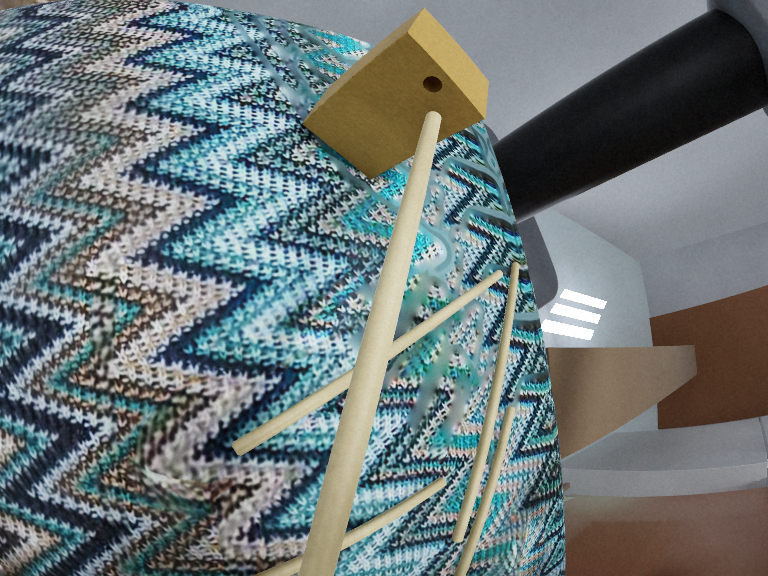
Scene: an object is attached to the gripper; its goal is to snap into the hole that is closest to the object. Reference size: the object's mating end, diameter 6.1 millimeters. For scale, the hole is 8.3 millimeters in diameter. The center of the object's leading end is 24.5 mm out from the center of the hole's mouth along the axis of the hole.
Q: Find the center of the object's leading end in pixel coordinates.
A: (433, 116)

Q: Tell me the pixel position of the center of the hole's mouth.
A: (432, 84)

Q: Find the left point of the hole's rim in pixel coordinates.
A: (423, 81)

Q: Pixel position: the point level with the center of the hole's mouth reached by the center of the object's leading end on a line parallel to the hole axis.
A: (442, 87)

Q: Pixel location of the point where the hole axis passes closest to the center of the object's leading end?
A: (422, 113)

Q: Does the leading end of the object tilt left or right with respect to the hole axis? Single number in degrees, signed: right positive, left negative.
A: -1.3

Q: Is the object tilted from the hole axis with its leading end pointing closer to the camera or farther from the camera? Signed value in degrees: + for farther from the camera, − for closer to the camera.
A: 3.0

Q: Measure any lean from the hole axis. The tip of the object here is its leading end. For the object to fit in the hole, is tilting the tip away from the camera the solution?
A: No

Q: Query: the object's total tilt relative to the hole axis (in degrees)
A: 3.3
